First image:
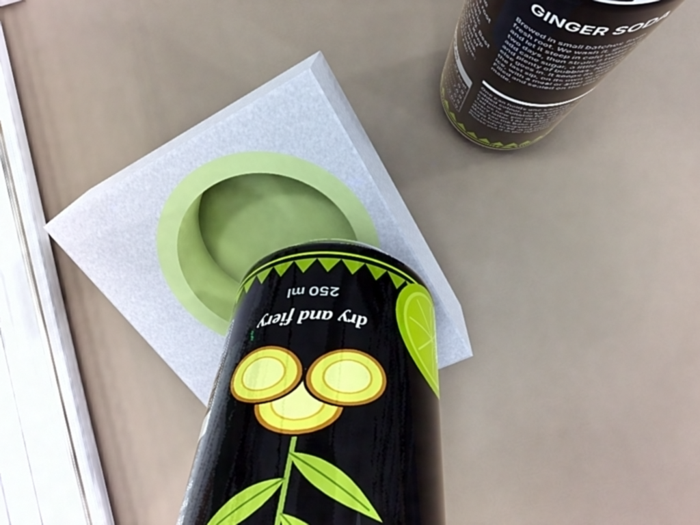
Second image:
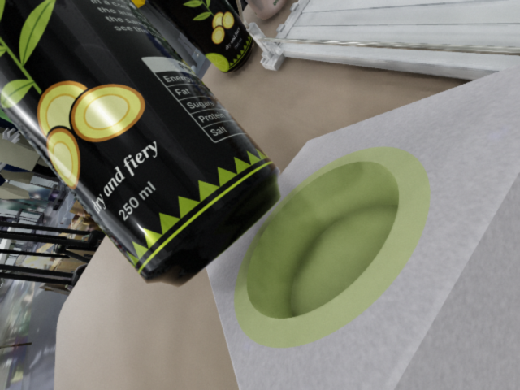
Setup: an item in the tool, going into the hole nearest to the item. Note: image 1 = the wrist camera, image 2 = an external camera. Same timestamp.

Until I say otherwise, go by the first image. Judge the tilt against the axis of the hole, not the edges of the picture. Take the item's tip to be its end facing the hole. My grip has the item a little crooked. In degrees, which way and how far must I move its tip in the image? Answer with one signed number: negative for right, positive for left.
-3°
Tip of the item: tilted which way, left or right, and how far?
3° to the left
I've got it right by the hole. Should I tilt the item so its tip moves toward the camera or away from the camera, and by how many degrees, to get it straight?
Tip away from the camera, 18°
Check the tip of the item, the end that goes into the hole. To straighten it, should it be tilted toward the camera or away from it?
Away from it
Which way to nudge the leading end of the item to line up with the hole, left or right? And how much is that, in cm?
2.3 cm left
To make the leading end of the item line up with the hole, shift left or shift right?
Left
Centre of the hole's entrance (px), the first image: [268, 260]
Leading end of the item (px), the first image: [337, 291]
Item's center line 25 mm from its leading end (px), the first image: [330, 362]
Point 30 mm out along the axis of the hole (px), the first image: [249, 313]
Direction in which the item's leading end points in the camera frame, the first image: [0.06, -0.74, 0.67]
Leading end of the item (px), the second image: [233, 239]
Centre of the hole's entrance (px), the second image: [307, 227]
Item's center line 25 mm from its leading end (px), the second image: [188, 187]
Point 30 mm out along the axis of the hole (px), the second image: [240, 166]
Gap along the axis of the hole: 1.3 cm
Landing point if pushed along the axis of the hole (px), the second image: [259, 260]
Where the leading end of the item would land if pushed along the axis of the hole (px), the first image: [339, 269]
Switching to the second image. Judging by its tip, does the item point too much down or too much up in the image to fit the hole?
down
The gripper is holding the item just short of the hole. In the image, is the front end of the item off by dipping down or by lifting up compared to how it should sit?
down
